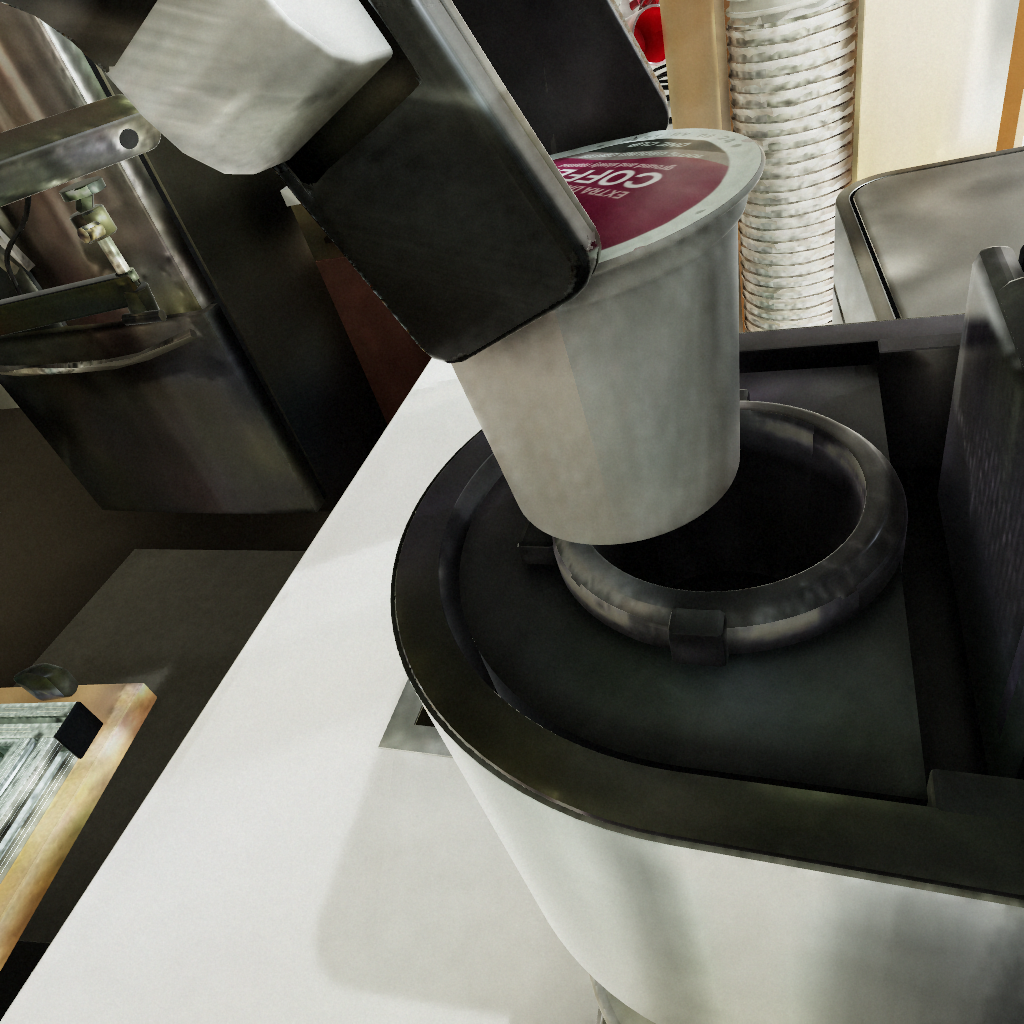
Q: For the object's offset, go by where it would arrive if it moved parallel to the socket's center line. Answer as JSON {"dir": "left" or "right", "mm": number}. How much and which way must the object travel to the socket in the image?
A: {"dir": "right", "mm": 14.1}
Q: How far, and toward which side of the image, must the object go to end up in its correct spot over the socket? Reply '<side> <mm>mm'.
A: right 14.1mm
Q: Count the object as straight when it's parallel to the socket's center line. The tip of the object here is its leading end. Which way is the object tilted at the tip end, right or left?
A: Right
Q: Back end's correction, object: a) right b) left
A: a
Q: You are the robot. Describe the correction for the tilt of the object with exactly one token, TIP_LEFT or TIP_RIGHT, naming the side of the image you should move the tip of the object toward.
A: TIP_LEFT
